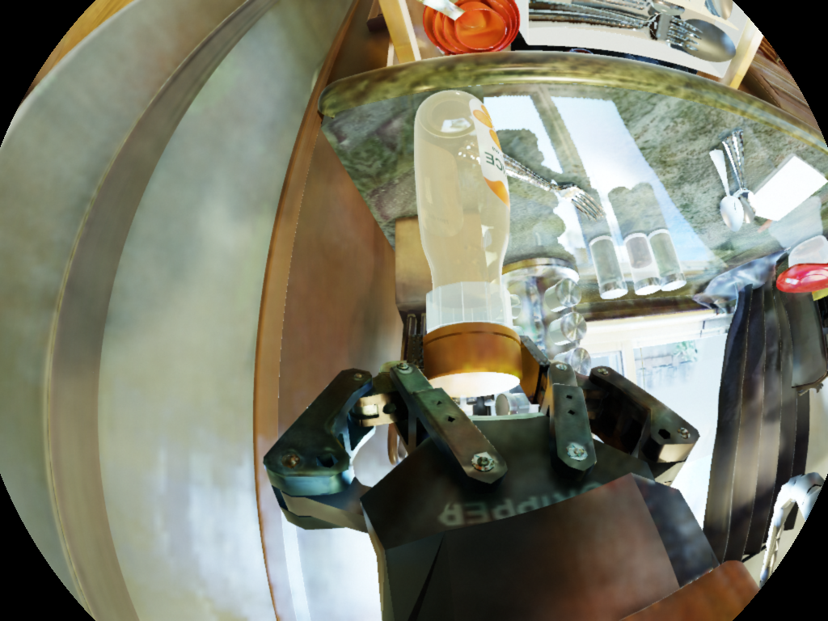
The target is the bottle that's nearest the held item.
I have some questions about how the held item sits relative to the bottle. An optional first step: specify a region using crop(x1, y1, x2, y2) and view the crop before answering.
crop(400, 280, 540, 420)
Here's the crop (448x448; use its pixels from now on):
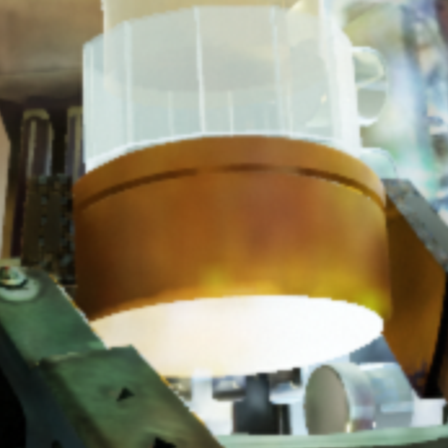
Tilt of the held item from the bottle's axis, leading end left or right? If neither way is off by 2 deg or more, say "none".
none
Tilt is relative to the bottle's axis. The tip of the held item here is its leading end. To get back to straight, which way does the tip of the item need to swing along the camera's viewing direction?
Toward the camera
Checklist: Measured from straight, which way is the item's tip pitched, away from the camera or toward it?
The tip is pitched 13° away from the camera.
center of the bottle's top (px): [221, 167]
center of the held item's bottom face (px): [222, 205]
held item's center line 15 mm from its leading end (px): [226, 290]
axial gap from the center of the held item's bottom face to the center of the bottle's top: 7.1 mm
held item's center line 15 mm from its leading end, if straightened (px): [227, 294]
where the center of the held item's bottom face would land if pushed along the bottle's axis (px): [220, 164]
